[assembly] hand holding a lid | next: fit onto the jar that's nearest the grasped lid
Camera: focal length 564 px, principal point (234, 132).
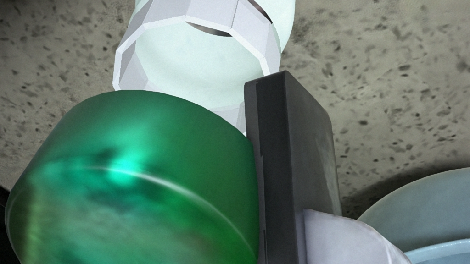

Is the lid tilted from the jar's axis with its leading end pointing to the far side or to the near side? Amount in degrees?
2 degrees to the far side

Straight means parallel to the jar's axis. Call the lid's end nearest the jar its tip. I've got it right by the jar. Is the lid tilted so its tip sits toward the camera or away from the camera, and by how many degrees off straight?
Tip away from the camera, 2°

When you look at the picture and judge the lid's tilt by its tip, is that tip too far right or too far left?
The tip is too far right.

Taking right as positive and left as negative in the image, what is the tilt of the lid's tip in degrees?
6°

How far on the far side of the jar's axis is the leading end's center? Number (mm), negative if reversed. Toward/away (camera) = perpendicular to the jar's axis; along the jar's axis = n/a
-1.9
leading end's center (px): (163, 188)
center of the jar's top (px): (192, 89)
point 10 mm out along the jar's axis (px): (184, 118)
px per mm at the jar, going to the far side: 3.6
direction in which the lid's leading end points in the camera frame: [0.21, -0.60, 0.77]
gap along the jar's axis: 31.3 mm
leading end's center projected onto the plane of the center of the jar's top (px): (195, 82)
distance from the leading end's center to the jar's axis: 1.9 mm
